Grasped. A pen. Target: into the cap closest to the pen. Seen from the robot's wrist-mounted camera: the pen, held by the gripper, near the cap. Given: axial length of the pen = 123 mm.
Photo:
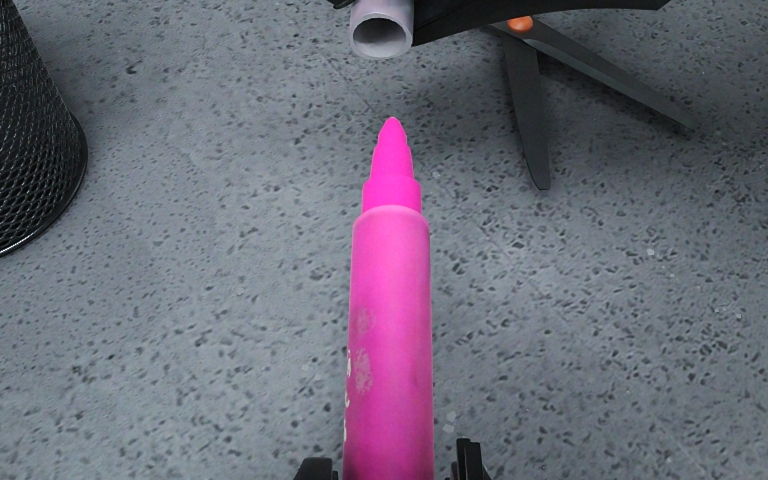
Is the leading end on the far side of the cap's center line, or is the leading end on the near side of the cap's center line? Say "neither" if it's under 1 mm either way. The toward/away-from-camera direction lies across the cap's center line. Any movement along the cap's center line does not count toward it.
Near side
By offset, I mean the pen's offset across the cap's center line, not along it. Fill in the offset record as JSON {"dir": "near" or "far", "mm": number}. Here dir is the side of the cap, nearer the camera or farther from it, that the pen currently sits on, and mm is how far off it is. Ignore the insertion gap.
{"dir": "near", "mm": 5}
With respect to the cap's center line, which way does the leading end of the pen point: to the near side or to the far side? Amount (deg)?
Near side, 3 deg
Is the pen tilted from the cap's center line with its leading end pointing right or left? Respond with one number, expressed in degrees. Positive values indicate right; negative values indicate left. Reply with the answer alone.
-1
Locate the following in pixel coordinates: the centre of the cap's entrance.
[379, 38]
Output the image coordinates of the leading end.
[392, 118]
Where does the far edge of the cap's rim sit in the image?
[378, 57]
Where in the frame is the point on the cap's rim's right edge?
[406, 39]
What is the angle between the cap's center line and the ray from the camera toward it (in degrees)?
44 deg
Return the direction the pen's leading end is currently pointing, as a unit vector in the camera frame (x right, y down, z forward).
[0.01, -0.89, 0.46]
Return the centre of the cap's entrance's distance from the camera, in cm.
18.3 cm
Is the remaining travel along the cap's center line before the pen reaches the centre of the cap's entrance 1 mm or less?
No
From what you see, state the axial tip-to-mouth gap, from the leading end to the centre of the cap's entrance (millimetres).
28 mm
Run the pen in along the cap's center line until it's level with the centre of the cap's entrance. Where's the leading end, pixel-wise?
[396, 22]
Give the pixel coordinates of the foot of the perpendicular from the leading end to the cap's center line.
[374, 133]
